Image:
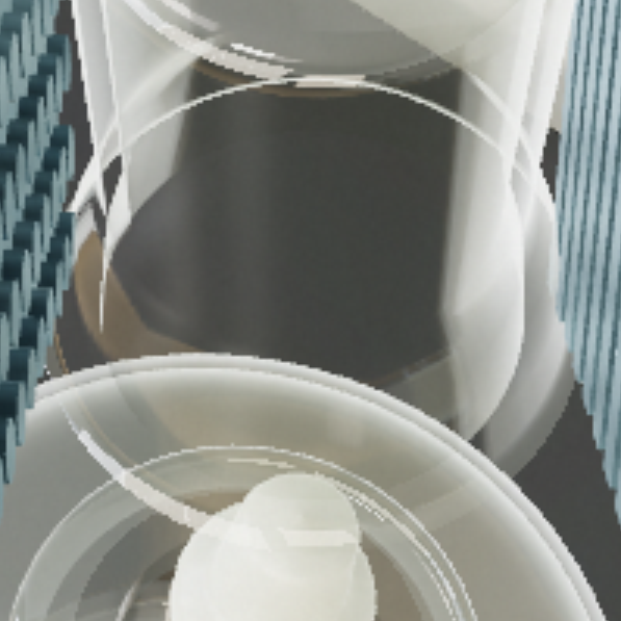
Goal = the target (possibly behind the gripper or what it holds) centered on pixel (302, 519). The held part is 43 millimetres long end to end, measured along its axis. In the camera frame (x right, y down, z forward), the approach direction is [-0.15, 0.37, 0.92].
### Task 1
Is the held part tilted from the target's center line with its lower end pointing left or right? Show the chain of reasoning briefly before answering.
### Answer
Lower end at (312, 308)
20 mm back along its center line: (317, 120)
If it were straight, that would be at (367, 123)
The difference has a component of 48.2 px left
At about 18.46 px/mm, that's 48.2 / 18.46 = 2.6 mm
Its top leans asin(2.6 / 20) = 7° that way, so its lower end points right
Final answer: right
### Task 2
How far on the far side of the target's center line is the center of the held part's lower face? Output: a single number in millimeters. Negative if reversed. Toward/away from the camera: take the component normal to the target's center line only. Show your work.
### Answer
Lower end at (312, 308), target at (302, 519)
Gap along the axis ≈ 33.1 mm
Pushed straight on, it lands at (250, 516)
Its miss has a component of 13.6 px toward the camera
Scale that way ≈ 11.35 px/mm
Offset = 13.6 / 11.35 = 1.2 mm
Final answer: -1.2
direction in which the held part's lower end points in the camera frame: [-0.01, 0.37, 0.93]
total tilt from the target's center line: 8°
